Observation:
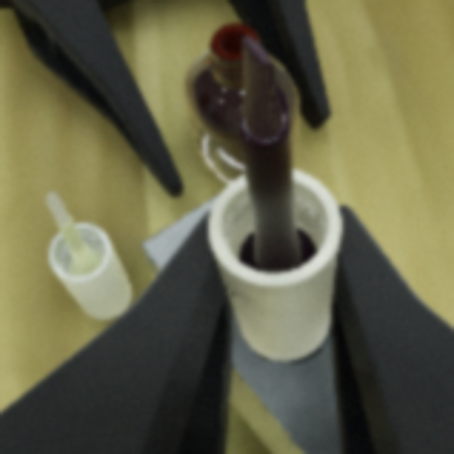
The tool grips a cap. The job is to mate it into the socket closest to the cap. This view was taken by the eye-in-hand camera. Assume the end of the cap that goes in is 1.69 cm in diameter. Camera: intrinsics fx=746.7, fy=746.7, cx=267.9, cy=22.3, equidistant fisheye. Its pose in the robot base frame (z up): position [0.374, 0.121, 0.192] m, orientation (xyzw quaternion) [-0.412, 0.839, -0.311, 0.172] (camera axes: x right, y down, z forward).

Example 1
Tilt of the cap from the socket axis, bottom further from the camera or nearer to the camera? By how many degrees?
1 degree further

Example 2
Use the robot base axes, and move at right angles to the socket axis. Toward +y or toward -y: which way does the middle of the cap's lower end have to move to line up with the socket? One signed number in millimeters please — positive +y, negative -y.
-1

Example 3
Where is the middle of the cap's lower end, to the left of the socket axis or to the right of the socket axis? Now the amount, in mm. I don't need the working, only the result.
0 mm

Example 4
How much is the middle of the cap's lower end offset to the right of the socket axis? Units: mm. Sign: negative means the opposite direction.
0

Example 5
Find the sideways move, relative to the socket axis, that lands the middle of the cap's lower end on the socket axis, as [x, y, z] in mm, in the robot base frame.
[1.2, -1.5, 0.0]

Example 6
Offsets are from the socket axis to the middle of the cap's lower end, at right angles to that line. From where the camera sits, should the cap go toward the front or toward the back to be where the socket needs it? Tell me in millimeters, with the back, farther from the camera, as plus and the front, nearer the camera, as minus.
+2 mm

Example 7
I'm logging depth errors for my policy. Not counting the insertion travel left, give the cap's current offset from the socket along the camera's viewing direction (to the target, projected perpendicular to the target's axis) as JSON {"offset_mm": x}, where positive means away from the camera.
{"offset_mm": -2}

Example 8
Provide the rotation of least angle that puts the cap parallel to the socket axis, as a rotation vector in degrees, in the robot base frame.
[2, 1, 0]

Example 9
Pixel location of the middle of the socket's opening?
(287, 319)

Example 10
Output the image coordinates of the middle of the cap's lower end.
(284, 318)

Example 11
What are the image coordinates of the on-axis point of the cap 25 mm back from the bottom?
(279, 268)

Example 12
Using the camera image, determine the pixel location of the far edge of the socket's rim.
(285, 276)

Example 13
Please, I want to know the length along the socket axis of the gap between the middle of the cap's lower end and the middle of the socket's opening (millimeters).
6

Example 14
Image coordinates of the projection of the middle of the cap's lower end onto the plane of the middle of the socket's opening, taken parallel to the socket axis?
(285, 329)

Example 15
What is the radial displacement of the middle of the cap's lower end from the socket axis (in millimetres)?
2
